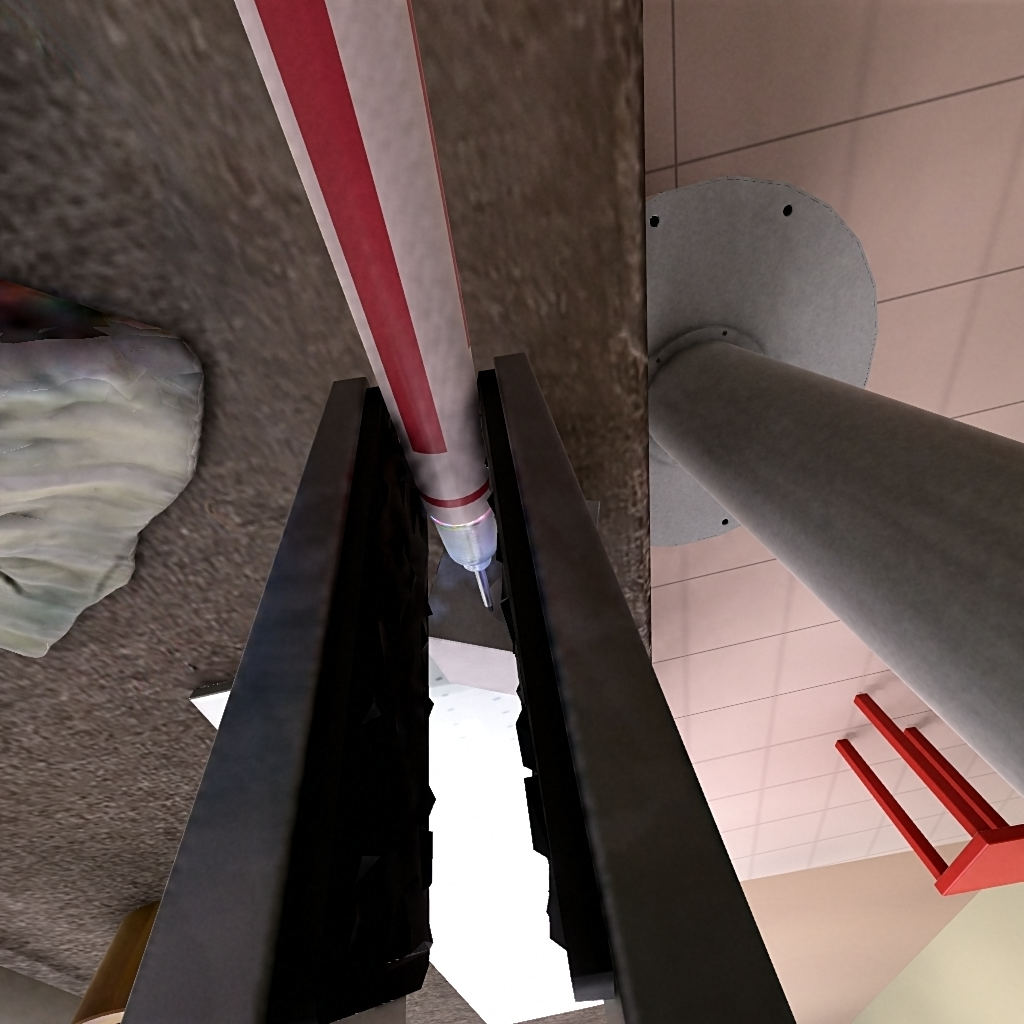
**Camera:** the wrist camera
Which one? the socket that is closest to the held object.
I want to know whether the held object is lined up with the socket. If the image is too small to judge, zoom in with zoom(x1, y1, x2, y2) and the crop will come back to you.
zoom(380, 500, 600, 720)
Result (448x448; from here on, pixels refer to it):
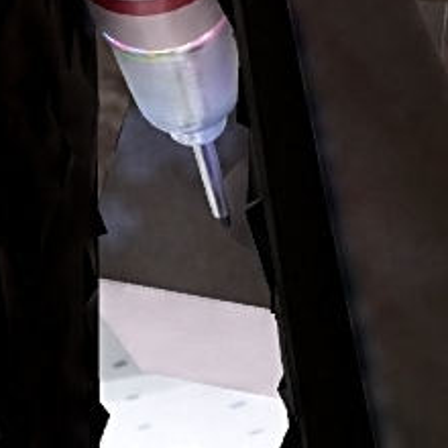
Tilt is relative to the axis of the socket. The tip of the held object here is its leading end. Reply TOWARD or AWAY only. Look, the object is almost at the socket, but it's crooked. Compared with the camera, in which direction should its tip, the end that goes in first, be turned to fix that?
AWAY
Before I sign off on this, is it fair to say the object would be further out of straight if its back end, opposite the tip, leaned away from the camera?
Yes
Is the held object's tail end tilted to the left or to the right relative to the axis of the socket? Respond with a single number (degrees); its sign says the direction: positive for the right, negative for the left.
-1
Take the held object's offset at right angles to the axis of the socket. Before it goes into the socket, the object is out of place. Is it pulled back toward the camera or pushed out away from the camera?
Pulled back
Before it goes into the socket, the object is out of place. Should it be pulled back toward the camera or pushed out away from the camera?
Pushed out
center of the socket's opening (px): (275, 200)
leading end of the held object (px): (225, 224)
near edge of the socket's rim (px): (285, 254)
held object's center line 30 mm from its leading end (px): (177, 47)
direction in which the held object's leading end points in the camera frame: [0.09, 0.63, 0.77]
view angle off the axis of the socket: 22°
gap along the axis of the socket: 5.4 mm
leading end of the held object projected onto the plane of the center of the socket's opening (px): (229, 242)
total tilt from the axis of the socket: 7°
